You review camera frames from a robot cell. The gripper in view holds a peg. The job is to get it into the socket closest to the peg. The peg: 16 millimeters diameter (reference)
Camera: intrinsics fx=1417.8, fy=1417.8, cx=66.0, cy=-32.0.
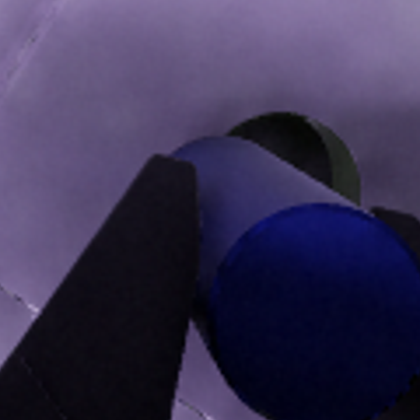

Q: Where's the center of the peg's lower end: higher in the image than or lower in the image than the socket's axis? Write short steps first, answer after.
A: Leading end at [219, 211], socket at [281, 192]
Gap along the axis ≈ 1.6 mm
Pushed straight in, it lands at [217, 209]
Its miss has a component of 16.4 px down in the image
Scale that way ≈ 9.51 px/mm
Offset = 16.4 / 9.51 = 1.7 mm
So: lower

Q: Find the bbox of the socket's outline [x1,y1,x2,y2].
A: [202, 113, 360, 272]

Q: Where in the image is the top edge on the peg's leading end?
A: [219, 134]

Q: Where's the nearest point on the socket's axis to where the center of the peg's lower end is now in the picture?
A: [284, 194]
